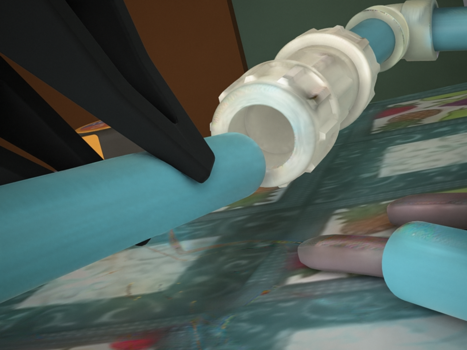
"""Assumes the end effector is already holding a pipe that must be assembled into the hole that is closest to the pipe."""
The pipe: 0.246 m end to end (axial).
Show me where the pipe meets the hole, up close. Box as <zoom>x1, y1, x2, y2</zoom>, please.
<zoom>100, 60, 350, 310</zoom>
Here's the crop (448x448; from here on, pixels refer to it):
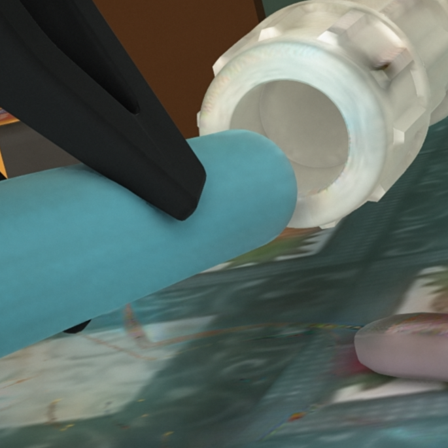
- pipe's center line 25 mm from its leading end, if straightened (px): [188, 237]
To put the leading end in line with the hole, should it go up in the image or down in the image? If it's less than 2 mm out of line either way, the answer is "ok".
up
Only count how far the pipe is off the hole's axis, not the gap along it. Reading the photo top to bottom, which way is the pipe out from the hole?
Toward the bottom
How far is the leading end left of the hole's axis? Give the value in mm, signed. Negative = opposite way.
3.2
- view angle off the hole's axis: 25 deg
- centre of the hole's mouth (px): [288, 139]
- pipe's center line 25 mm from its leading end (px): [184, 207]
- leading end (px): [240, 189]
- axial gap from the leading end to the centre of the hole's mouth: 16.5 mm
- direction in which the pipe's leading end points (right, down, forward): [0.35, -0.13, 0.93]
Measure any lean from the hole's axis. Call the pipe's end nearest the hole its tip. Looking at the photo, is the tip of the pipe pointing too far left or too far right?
It's pointing too far right.
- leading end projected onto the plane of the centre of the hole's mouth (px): [271, 160]
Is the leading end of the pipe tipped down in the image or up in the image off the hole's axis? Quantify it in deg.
11 deg down
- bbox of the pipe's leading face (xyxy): [184, 128, 297, 249]
